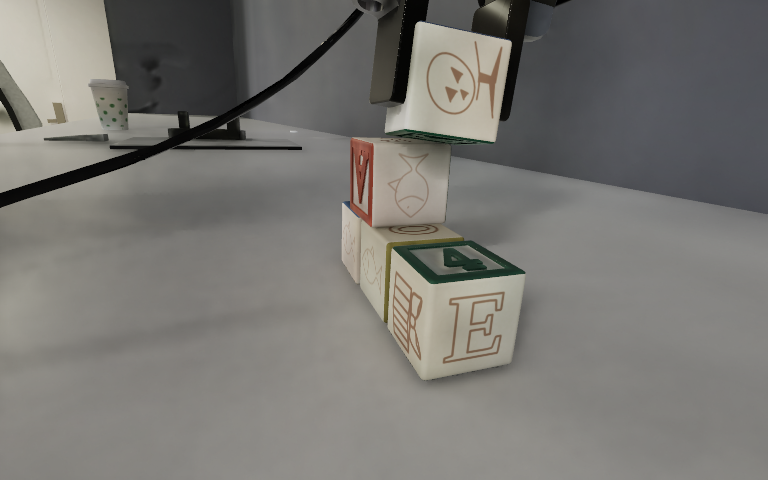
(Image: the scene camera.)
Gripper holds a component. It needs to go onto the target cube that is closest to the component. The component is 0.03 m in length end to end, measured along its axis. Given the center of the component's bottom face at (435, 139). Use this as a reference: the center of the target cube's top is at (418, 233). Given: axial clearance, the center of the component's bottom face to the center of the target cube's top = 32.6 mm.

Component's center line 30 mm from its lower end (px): (449, 43)
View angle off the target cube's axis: 73.3 degrees
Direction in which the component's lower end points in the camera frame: [-0.12, 0.97, 0.19]
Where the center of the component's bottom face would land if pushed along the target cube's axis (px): (428, 232)
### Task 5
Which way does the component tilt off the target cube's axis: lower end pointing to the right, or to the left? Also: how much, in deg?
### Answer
Left, 4.1 degrees
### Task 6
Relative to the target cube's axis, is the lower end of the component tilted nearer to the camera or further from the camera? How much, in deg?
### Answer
Nearer, 7.3 degrees
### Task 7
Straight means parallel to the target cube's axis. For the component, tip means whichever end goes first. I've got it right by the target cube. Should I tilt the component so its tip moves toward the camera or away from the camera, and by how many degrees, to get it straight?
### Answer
Tip away from the camera, 7.3°
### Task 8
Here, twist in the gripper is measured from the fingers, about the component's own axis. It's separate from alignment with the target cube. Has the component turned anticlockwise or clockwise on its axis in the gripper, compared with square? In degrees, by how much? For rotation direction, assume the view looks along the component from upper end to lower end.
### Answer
Clockwise, 9.1 degrees
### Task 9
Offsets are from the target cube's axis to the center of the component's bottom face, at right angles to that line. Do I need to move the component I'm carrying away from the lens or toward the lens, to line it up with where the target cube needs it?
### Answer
I need to move it toward the lens.
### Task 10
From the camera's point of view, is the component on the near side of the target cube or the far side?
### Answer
The far side.
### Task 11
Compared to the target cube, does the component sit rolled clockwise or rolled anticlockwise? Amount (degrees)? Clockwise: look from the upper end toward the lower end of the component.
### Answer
Clockwise, 8.1 degrees
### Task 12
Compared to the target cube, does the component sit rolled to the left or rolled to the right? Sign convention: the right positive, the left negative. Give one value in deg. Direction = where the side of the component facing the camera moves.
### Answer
-8.1
